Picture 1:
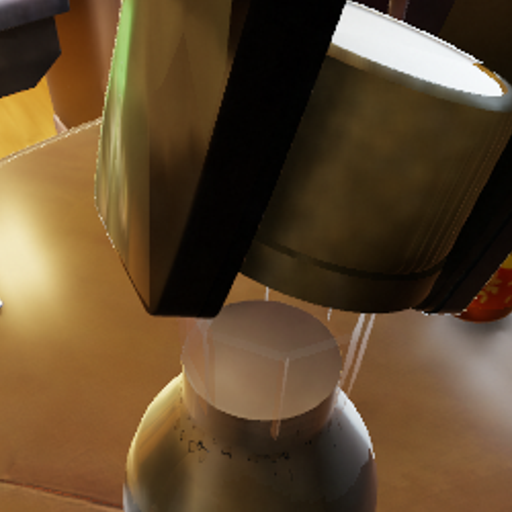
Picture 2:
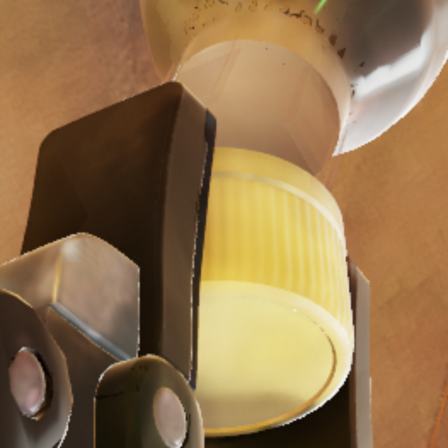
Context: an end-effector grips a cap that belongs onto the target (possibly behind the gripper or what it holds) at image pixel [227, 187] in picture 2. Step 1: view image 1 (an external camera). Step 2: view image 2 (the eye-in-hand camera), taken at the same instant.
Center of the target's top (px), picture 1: (280, 280)
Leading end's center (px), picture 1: (304, 230)
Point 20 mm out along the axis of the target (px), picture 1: (296, 127)
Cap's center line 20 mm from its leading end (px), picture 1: (377, 35)
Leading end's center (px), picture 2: (211, 238)
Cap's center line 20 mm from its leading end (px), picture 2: (213, 369)
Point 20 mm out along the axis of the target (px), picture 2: (193, 280)
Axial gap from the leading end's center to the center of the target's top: 8.3 mm
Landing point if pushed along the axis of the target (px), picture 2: (224, 202)
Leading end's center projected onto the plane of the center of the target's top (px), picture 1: (297, 284)
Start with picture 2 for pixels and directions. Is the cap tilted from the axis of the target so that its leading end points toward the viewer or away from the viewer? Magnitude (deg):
Toward, 9.0 degrees
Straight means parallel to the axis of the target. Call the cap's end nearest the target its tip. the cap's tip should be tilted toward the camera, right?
no
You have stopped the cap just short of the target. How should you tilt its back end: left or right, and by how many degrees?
Left, 15.7°
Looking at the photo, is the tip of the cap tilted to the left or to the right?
To the left.
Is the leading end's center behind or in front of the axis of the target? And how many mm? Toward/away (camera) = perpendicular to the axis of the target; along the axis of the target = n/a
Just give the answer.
Behind, 2.4 mm
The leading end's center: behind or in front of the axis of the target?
Behind
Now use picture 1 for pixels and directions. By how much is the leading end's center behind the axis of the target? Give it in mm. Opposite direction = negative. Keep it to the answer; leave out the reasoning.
-0.4
